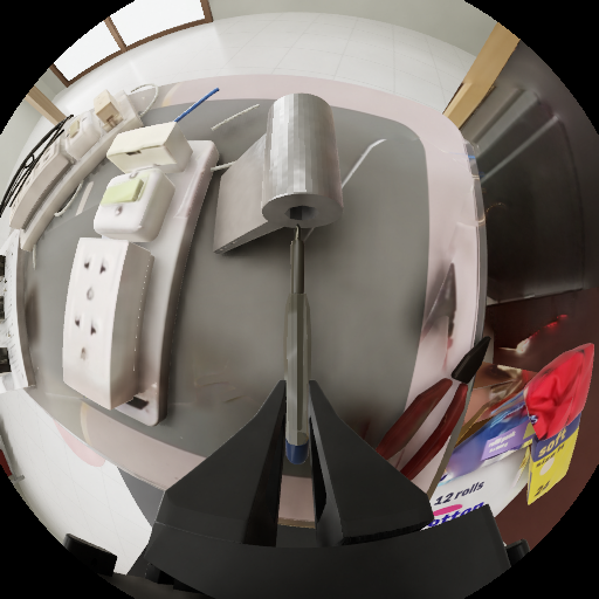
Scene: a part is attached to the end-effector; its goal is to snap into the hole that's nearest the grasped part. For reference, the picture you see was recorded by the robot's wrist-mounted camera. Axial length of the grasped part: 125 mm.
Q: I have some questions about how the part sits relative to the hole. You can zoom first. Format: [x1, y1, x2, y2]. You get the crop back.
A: [220, 190, 360, 330]
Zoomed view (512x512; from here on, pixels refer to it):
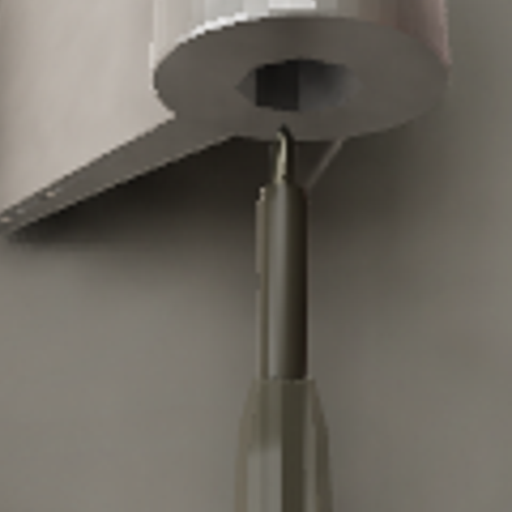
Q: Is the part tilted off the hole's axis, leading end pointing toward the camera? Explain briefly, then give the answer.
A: If it were straight, the part would be seen about 67° from end-on
It's seen about 80° from end-on
Its back end leans 80 - 67 = 13° away from the camera, so its leading end points toward the camera
=> yes
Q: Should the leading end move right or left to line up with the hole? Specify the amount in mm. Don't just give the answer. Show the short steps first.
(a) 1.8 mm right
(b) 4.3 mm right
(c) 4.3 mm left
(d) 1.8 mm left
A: Leading end at (284, 118), hole at (300, 87)
Gap along the axis ≈ 0.3 mm
Pushed straight in, it lands at (284, 116)
Its miss has a component of 16.5 px left
Scale that way ≈ 9.05 px/mm
Offset = 16.5 / 9.05 = 1.8 mm
=> a
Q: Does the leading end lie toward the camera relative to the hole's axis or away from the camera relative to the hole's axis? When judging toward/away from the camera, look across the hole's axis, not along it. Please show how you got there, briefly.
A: Leading end at (284, 118), hole at (300, 87)
Gap along the axis ≈ 0.3 mm
Pushed straight in, it lands at (284, 116)
Its miss has a component of 28.9 px away from the camera
Scale that way ≈ 3.68 px/mm
Offset = 28.9 / 3.68 = 7.9 mm
=> away
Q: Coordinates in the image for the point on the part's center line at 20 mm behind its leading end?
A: (283, 291)
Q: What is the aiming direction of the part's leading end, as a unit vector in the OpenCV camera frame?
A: [0.00, -0.99, -0.15]
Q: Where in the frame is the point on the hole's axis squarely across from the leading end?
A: (300, 90)
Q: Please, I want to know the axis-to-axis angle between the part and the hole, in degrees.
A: 13°
